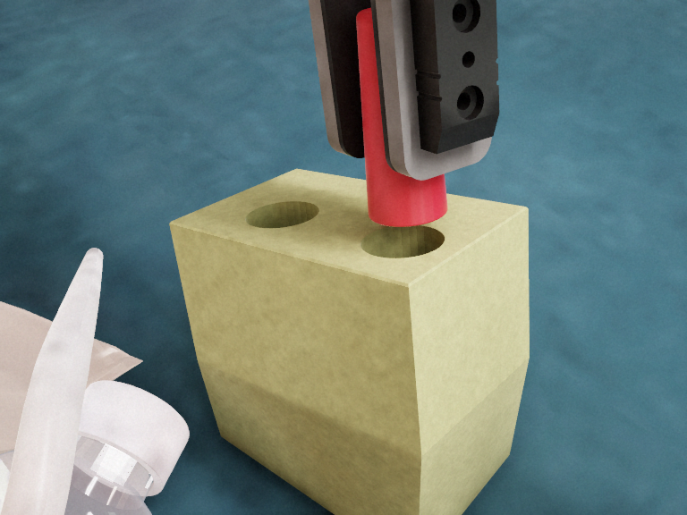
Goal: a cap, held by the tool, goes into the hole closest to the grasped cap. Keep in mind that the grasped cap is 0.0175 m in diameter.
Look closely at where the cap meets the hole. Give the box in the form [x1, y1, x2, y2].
[310, 140, 480, 310]
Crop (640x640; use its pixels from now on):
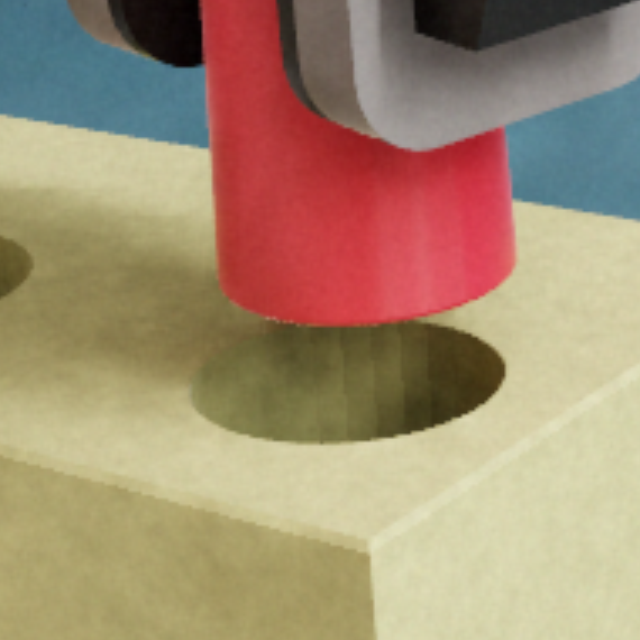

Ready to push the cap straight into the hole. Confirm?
No. Move the cap 1.7 mm to the left and 3.6 mm nearer to the camera. Then slide it straight in.
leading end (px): (367, 271)
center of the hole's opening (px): (346, 378)
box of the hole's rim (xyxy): [188, 318, 506, 443]
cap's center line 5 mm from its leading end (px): (361, 190)
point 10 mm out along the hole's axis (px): (333, 217)
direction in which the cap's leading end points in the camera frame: [0.11, 0.91, 0.40]
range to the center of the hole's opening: 17.2 cm

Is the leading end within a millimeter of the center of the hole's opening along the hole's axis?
no
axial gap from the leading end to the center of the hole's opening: 5.2 mm
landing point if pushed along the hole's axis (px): (373, 352)
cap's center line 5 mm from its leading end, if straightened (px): (361, 190)
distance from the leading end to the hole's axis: 4.0 mm
